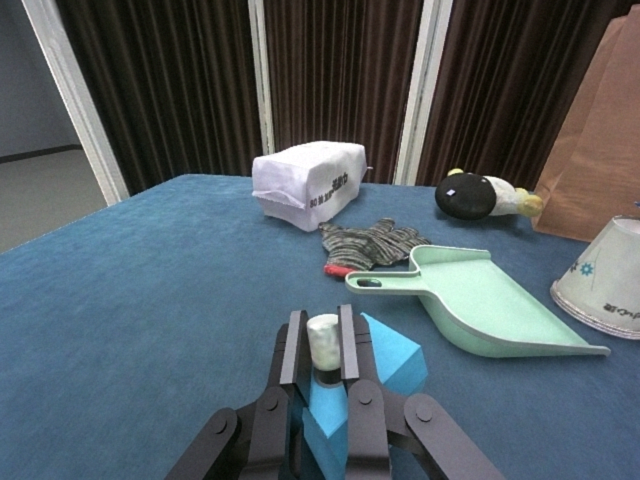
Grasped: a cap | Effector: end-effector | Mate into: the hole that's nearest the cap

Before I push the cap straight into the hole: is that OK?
No. Swing the cap's back end 14° to the left and 16° nearer to the camera, pivoting on its leading end. Then guide it straight in.

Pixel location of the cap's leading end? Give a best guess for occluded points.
(330, 361)

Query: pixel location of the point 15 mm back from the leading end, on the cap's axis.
(325, 332)

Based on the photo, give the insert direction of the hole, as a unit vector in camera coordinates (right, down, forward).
[0.33, 0.88, 0.35]

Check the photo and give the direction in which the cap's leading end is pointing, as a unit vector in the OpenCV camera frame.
[0.16, 0.99, 0.04]

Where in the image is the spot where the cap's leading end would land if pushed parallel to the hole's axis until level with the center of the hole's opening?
(333, 368)

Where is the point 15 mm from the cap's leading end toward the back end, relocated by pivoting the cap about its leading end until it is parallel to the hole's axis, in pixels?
(320, 339)
